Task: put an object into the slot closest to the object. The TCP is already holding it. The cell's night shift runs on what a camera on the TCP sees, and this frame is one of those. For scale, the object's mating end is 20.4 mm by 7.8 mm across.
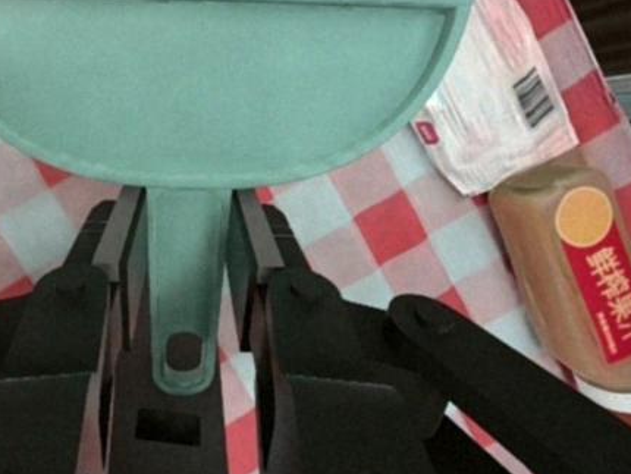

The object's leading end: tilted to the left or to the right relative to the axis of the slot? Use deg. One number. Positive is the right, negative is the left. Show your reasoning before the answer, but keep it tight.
Leading end at (182,385)
50 mm back along its center line: (186,265)
If it were straight, that would be at (216,268)
The difference has a component of 29.1 px to the left
At about 3.4 px/mm, that's 29.1 / 3.4 = 8.6 mm
Its tail end leans asin(8.6 / 50) = 10° that way, so its leading end points to the right
=> 10

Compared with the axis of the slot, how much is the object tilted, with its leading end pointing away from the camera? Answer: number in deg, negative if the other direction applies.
2

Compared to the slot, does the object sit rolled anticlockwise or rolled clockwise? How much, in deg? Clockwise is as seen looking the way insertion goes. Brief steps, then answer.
Across its leading end, its midline runs from (167,385) to (198,385)
Matched to the slot, that would run from (167,385) to (198,385)
So it's rolled about 0°
=> 0 degrees

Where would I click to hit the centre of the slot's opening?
(168,426)

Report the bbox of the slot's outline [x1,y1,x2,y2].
[134, 406, 200, 447]

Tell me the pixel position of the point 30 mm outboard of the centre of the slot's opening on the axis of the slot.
(185,368)

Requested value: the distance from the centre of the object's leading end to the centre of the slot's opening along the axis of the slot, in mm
22.6 mm

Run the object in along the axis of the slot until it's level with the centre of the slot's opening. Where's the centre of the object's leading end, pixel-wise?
(170,428)

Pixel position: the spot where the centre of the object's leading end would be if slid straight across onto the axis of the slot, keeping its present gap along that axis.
(180,383)

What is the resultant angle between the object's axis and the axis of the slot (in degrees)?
10 degrees
